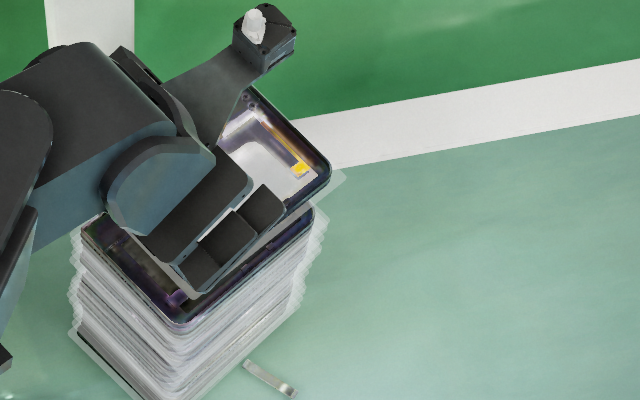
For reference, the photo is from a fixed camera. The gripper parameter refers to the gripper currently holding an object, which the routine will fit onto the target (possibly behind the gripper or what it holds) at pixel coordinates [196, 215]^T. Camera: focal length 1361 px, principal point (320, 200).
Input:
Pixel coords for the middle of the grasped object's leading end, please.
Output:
(217, 181)
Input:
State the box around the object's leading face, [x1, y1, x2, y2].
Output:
[82, 72, 348, 301]
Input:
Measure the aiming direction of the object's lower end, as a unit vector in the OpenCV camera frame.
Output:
[-0.15, 0.47, 0.87]
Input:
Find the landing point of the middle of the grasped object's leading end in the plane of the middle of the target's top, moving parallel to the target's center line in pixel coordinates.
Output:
(216, 191)
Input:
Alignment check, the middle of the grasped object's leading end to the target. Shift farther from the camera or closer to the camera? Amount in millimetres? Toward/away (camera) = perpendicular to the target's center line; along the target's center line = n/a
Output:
Closer, 18 mm
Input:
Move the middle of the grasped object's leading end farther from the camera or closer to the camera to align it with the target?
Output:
Closer
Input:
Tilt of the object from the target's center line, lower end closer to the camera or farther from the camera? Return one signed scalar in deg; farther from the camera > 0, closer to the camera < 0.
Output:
-0.1
